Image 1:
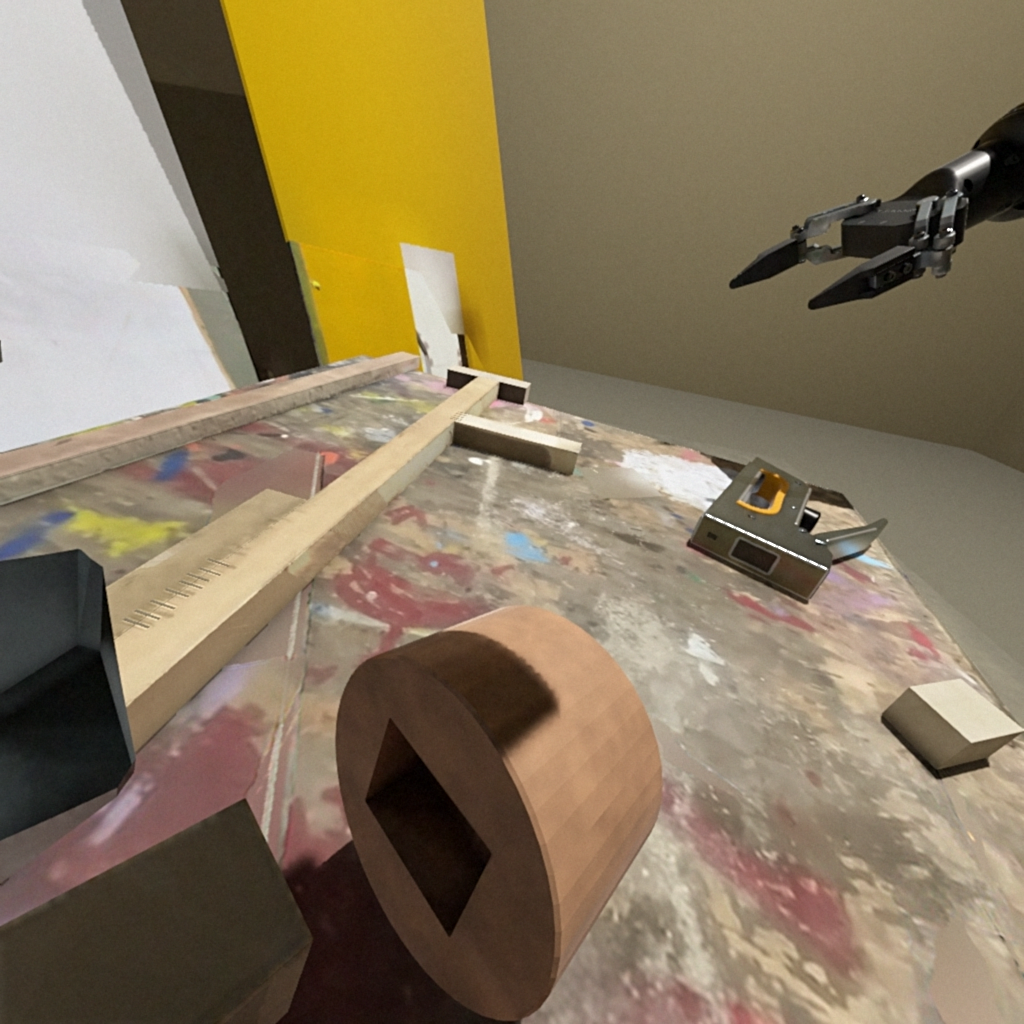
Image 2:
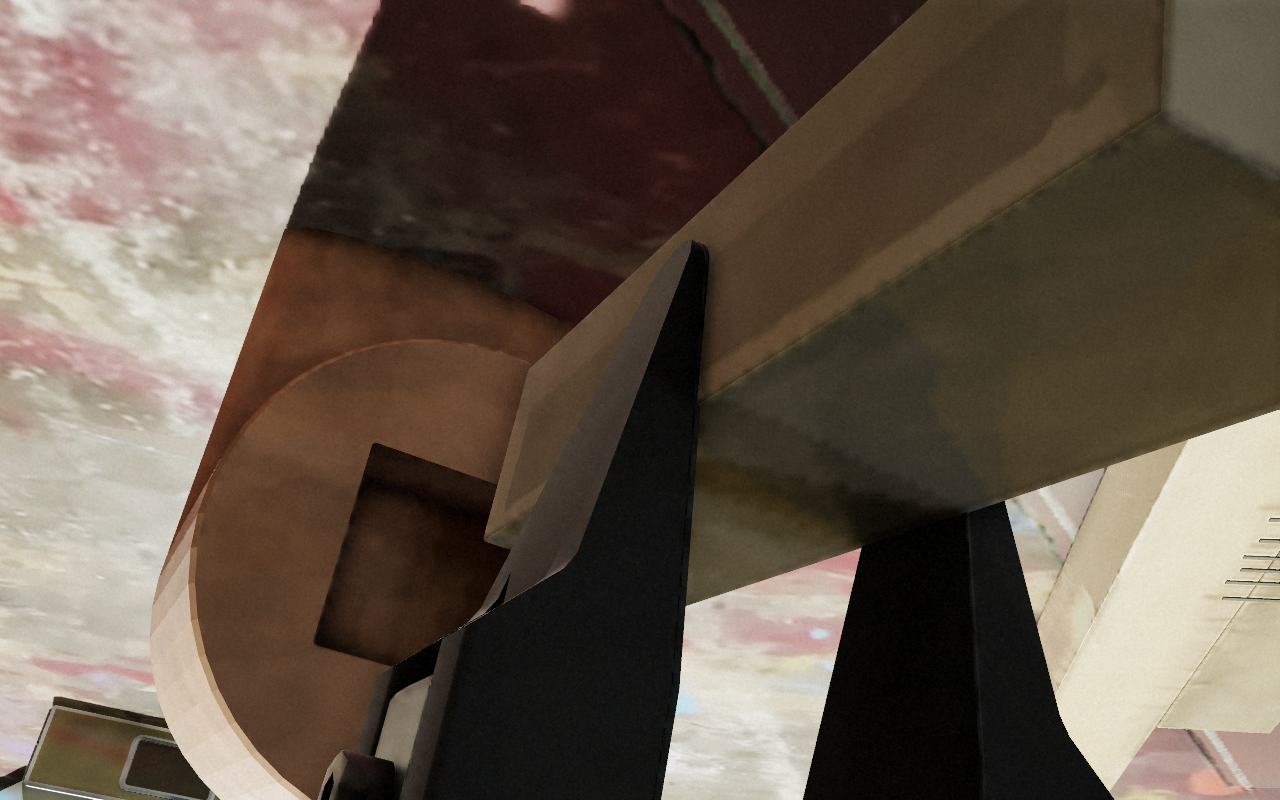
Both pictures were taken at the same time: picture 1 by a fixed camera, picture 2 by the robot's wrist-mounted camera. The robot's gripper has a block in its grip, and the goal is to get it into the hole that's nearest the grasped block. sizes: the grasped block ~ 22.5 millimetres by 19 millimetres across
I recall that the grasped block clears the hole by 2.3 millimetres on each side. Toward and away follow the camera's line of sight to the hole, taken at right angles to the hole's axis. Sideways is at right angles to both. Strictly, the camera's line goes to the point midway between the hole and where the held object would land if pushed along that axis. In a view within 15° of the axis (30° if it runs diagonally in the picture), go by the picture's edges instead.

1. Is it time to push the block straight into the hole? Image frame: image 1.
Not yet. Swing the block's tail end 3° farther from the camera, pivoting on its leading end. Shift the block 4.3 mm down in the image and 9.2 mm closer to the camera. Then guide it straight in.
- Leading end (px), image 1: (266, 899)
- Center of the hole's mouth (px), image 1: (418, 823)
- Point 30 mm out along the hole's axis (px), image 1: (213, 982)
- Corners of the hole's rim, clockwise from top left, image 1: (389, 716), (492, 853), (449, 938), (364, 800)
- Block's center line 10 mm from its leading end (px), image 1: (185, 957)
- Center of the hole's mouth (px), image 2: (459, 575)
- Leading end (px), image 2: (606, 488)
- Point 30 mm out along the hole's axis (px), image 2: (565, 508)
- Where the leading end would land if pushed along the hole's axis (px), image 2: (530, 535)
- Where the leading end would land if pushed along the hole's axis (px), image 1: (387, 813)
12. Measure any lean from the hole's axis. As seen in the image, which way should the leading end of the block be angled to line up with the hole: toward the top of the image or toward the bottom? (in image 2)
bottom
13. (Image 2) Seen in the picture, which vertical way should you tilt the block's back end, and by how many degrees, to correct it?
Up, 2°
